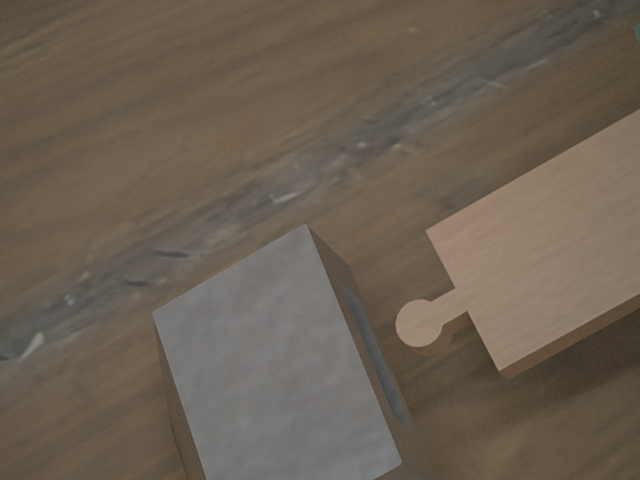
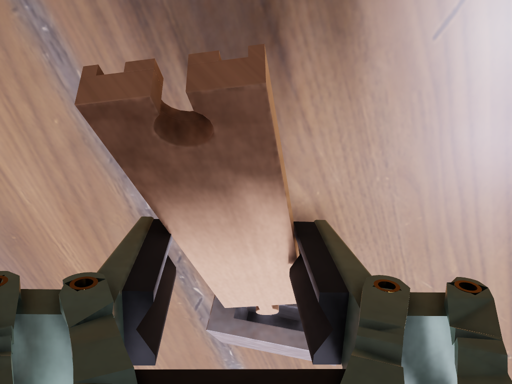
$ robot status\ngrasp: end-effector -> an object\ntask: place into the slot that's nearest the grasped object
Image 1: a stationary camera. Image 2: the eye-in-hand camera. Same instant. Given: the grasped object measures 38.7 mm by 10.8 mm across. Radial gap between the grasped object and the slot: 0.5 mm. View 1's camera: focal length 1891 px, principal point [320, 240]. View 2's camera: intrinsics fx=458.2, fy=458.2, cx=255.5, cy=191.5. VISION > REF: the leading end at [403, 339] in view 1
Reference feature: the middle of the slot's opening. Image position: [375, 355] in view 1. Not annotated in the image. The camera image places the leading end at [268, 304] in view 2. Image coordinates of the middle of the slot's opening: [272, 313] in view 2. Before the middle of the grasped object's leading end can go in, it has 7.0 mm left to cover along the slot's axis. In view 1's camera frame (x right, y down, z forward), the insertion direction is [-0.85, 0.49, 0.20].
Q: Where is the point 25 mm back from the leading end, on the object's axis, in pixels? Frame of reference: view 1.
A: [496, 287]
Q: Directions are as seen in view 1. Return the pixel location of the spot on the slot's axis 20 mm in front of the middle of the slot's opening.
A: [449, 314]
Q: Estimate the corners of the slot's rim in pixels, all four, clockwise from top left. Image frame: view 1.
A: [338, 279], [359, 299], [414, 434], [393, 416]
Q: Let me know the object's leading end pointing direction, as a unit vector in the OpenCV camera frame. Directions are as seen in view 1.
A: [-0.86, 0.49, 0.14]
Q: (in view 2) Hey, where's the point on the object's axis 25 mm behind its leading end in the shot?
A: [262, 289]
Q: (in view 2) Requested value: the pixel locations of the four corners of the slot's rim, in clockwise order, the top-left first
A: [238, 296], [311, 309], [308, 332], [233, 318]
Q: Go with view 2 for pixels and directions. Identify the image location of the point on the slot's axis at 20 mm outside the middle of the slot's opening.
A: [268, 305]
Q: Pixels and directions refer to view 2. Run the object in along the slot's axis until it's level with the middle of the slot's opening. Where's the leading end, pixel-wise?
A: [269, 307]
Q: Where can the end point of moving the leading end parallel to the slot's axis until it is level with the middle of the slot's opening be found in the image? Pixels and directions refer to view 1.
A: [378, 353]
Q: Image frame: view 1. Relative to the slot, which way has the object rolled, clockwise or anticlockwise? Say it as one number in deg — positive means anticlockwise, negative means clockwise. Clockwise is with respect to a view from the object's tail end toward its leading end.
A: 13
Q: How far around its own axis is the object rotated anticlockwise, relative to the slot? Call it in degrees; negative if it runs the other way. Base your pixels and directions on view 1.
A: 13
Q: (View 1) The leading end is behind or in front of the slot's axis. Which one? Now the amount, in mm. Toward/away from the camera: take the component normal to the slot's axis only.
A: 3.6 mm behind
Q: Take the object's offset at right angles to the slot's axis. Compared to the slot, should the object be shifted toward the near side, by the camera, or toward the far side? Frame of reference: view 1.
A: Toward the near side, 3.6 mm.
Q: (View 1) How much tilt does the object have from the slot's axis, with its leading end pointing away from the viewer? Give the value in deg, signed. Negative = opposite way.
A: -3
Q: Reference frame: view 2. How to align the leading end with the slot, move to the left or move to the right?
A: Right
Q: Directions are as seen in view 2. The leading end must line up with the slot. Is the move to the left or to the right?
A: Right
